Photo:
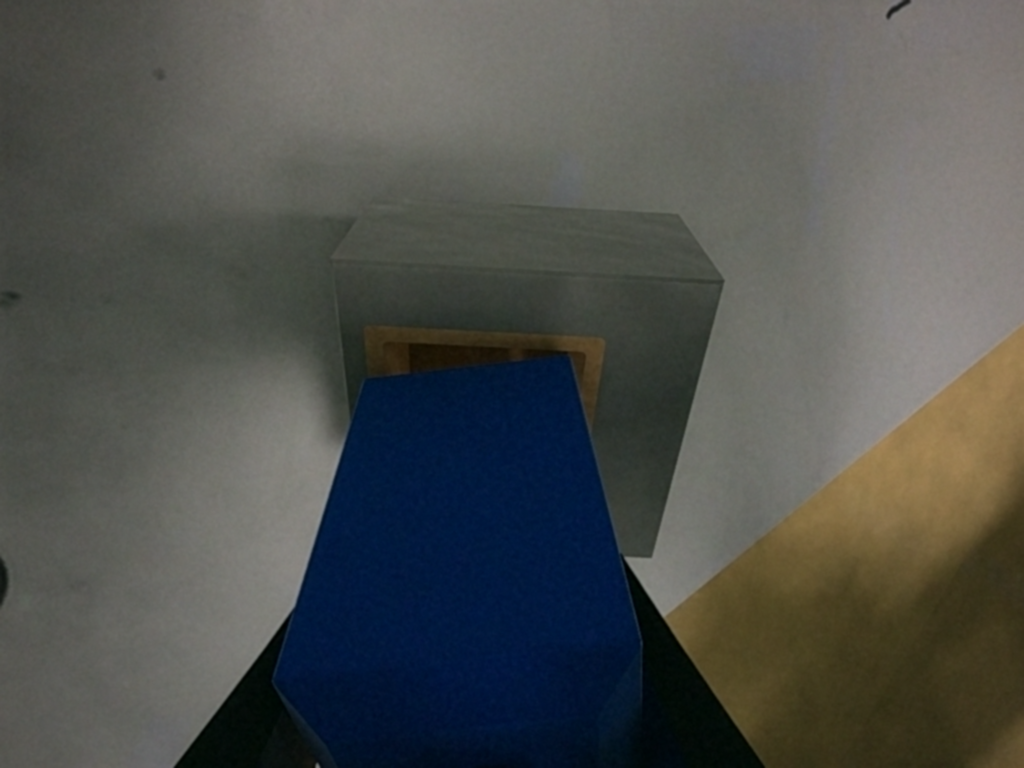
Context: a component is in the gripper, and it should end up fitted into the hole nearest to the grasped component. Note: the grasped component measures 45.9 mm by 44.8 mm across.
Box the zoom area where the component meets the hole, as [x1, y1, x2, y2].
[160, 168, 760, 768]
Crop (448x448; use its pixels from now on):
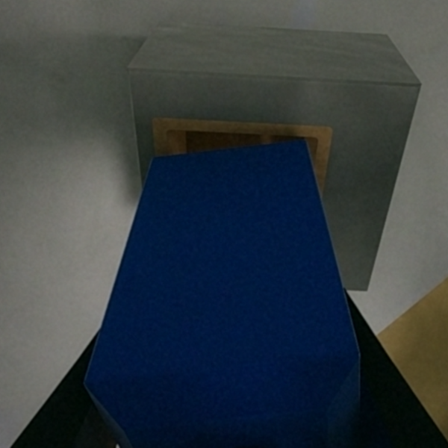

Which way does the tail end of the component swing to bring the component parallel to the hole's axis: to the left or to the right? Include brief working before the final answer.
Leading end at (239, 207)
50 mm back along its center line: (238, 345)
If it were straight, that would be at (226, 347)
The difference has a component of 11.7 px to the right
At about 4.44 px/mm, that's 11.7 / 4.44 = 2.6 mm
Its tail end leans asin(2.6 / 50) = 3° that way, so its leading end points to the left
Answer: left

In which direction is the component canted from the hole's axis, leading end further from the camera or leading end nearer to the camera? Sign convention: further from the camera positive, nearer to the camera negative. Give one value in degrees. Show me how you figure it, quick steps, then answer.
Leading end at (239, 207)
50 mm back along its center line: (238, 345)
If it were straight, that would be at (226, 347)
The difference has a component of 1.8 px nearer to the camera
At about 2.74 px/mm, that's 1.8 / 2.74 = 0.7 mm
Its tail end leans asin(0.7 / 50) = 1° that way, so its leading end points further from the camera
Answer: 1

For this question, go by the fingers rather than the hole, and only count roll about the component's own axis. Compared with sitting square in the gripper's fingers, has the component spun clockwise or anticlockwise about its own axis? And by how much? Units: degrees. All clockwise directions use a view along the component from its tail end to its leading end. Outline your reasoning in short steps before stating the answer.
Across its leading end, its midline runs from (167, 215) to (310, 199)
Square in the fingers, that would run from (166, 207) to (310, 208)
So it's rolled about 9° anticlockwise
Answer: anticlockwise, 9 degrees

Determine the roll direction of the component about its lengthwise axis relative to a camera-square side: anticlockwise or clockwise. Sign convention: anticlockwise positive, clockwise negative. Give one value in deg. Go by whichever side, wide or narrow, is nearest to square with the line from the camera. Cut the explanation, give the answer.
8

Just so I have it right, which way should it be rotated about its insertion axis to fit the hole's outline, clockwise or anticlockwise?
Clockwise

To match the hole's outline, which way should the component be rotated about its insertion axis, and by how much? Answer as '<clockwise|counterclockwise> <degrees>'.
clockwise 9
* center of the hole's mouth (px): (240, 193)
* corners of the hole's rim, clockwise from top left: (165, 129), (318, 137), (303, 246), (173, 240)
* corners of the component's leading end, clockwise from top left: (150, 156), (306, 138), (314, 251), (181, 265)
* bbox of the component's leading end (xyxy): [150, 138, 314, 265]
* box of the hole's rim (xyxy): [165, 129, 318, 246]
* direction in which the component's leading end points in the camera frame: [-0.04, -0.54, 0.84]
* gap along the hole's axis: 7.9 mm
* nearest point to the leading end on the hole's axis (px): (239, 208)
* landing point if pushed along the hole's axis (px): (240, 192)
